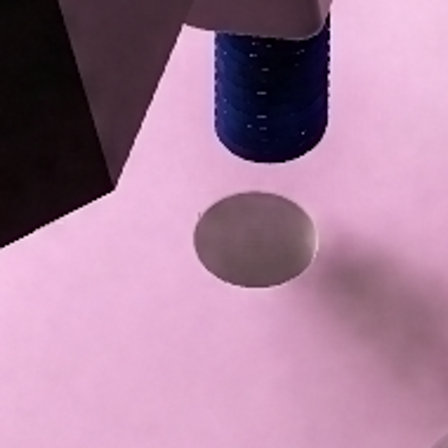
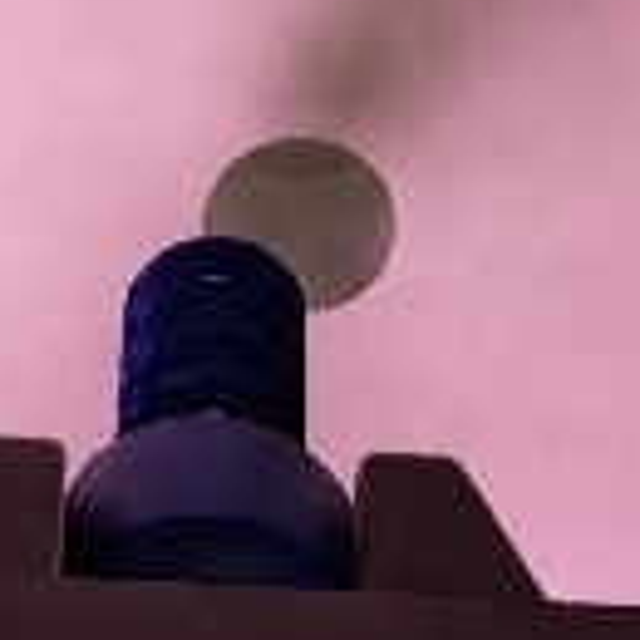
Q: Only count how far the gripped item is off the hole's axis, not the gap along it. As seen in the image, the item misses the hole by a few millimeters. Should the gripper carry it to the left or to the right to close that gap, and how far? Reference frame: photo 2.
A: To the right, 3.9 mm
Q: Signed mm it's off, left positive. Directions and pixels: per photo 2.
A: 3.9 mm
